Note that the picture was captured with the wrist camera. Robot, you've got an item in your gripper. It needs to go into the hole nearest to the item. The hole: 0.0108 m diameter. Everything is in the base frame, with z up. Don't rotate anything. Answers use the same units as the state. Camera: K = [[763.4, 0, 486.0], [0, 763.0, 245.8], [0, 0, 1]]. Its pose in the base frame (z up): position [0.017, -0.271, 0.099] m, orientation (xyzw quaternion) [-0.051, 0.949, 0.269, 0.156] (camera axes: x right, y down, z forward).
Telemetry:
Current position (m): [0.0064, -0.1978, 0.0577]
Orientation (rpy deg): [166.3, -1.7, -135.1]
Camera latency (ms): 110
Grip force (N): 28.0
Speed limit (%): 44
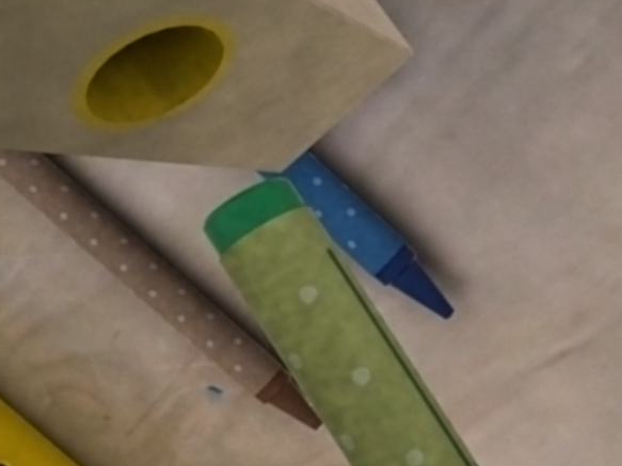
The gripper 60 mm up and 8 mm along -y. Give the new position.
[0.0064, -0.2058, 0.1177]
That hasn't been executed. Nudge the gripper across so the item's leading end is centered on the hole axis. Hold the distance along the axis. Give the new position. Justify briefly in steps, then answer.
Now at [0.0064, -0.1978, 0.0577]
Move by [-0.0011, -0.0024, 0.0021]
x: 0.0064 - 0.0011 = 0.0053
y: -0.1978 - 0.0024 = -0.2002
z: 0.0577 + 0.0021 = 0.0598
=> [0.0053, -0.2002, 0.0598]
